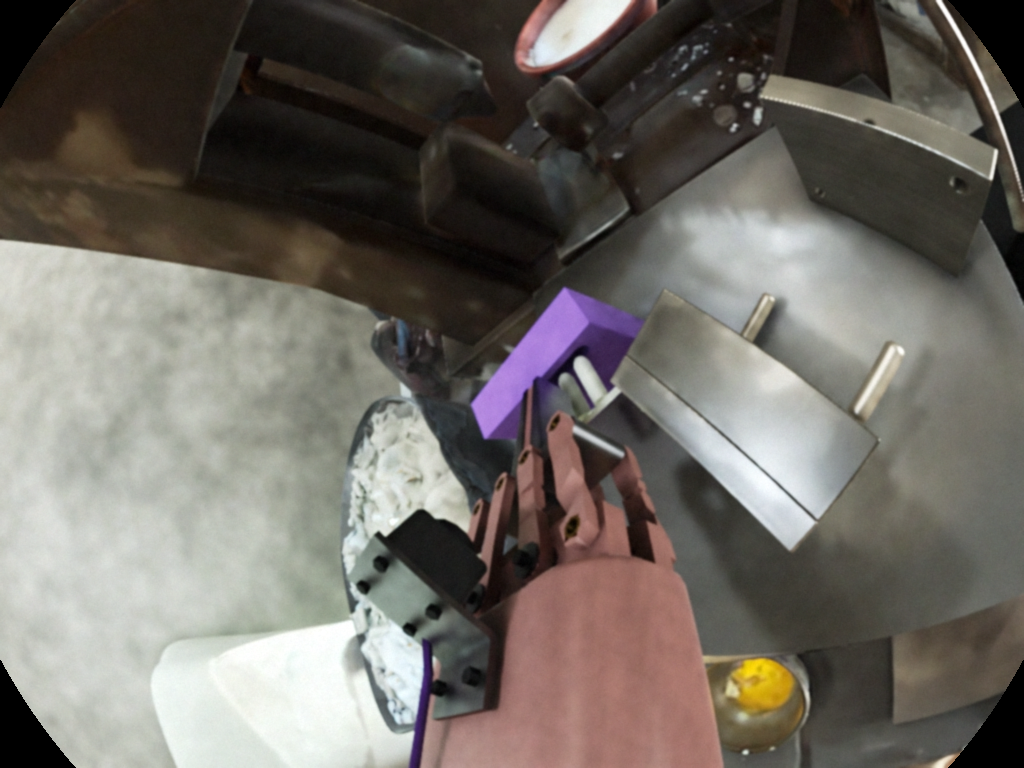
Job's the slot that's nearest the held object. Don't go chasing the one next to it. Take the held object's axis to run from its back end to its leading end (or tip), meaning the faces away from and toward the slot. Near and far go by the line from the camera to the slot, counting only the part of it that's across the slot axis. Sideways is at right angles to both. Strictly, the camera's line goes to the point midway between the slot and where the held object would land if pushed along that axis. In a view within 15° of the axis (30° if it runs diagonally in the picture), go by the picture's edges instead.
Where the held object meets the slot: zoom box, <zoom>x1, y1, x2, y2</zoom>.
<zoom>500, 330, 610, 440</zoom>
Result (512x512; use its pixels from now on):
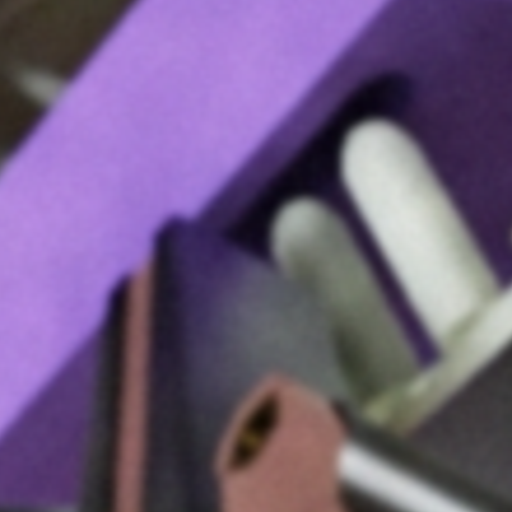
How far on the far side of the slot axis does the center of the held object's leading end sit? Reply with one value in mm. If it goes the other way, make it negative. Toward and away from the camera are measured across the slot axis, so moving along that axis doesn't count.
+0.5
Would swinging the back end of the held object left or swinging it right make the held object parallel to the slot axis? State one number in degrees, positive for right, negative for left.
+1
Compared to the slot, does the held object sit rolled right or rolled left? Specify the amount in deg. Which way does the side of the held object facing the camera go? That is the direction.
right, 1°
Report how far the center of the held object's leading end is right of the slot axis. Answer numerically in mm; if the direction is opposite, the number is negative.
-3.3
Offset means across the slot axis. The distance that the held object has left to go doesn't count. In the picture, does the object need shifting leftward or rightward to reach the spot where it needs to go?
It needs shifting rightward.
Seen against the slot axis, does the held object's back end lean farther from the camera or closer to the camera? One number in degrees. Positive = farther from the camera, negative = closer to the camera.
-4
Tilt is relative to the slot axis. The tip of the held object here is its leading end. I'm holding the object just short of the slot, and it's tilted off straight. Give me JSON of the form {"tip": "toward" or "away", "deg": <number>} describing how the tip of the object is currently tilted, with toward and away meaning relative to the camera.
{"tip": "away", "deg": 4}
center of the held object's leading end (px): [263, 254]
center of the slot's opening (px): [274, 216]
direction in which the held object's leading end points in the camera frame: [-0.31, -0.74, 0.60]
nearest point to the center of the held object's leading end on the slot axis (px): [287, 238]
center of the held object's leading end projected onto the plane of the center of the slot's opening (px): [250, 231]
